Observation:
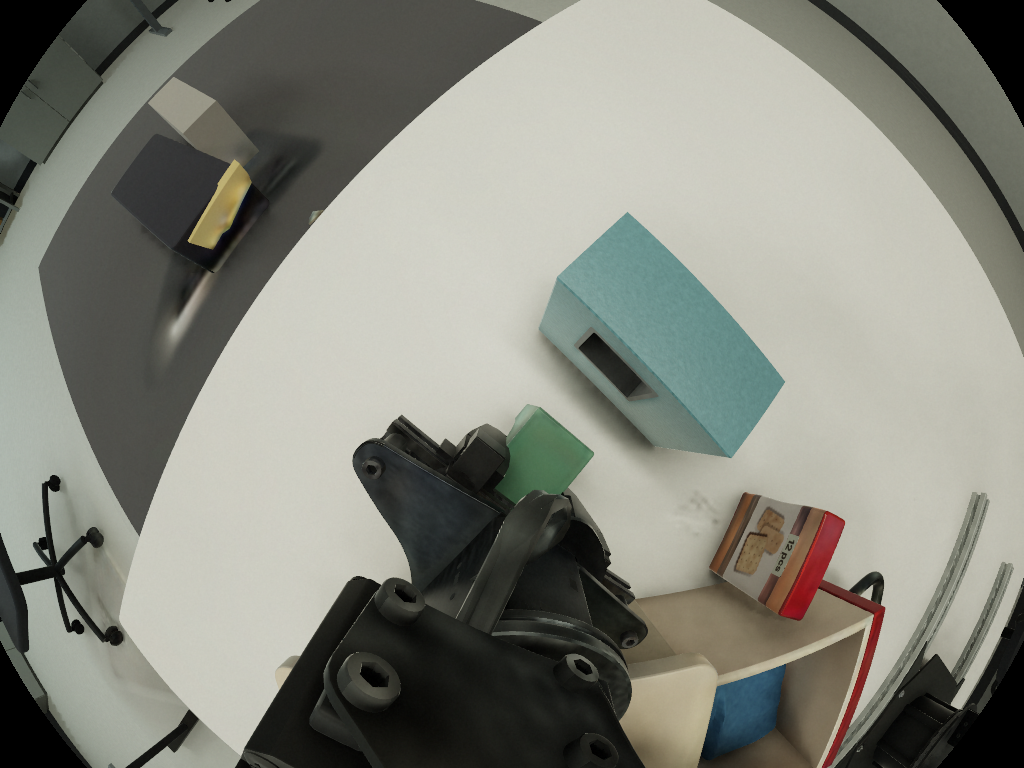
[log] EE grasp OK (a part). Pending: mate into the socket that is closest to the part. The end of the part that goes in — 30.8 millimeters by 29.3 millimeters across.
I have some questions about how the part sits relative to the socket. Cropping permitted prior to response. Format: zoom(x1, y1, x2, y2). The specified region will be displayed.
zoom(420, 270, 670, 520)
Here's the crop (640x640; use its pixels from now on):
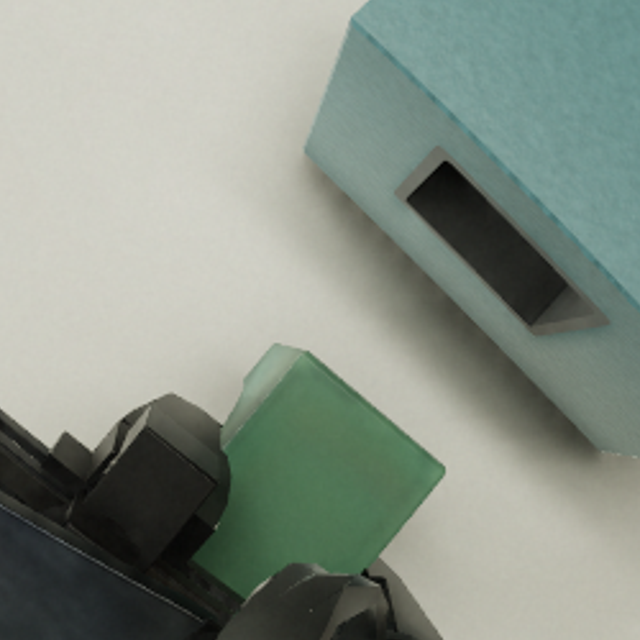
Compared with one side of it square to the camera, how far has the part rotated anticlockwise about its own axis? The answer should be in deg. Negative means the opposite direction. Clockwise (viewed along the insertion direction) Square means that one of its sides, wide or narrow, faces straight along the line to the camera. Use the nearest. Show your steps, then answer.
Across its leading end, its midline runs from (288, 343) to (422, 456)
Square to the camera, that would run from (287, 344) to (427, 457)
So it's rolled about 14° clockwise
Answer: -14
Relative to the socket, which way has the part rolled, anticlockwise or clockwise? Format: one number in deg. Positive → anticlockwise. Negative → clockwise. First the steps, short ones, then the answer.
Across its leading end, its midline runs from (288, 343) to (422, 456)
Matched to the socket, that would run from (287, 343) to (425, 457)
So it's rolled about 7° clockwise
Answer: -7
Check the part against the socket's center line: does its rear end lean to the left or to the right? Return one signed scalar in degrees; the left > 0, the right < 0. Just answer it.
-5
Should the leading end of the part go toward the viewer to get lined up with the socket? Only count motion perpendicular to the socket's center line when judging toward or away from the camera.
yes
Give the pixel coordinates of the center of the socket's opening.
(492, 251)
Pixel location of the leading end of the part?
(357, 401)
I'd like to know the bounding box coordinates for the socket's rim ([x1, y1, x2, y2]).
[404, 158, 598, 327]
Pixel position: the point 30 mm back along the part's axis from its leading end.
(238, 544)
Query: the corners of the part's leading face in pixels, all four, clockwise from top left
(274, 340), (306, 347), (452, 470), (397, 443)
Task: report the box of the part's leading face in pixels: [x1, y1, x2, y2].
[274, 340, 452, 470]
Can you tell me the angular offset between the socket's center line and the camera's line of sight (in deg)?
74 deg
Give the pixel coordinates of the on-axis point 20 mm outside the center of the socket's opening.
(409, 339)
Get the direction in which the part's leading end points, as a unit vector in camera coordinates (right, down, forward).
[0.64, -0.77, 0.08]
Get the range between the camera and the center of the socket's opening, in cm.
16.6 cm
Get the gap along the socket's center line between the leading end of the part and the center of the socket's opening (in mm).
32.5 mm
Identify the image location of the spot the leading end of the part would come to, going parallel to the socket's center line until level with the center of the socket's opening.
(491, 259)
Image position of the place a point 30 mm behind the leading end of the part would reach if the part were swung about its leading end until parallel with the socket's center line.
(225, 533)
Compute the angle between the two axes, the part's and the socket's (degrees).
5 deg
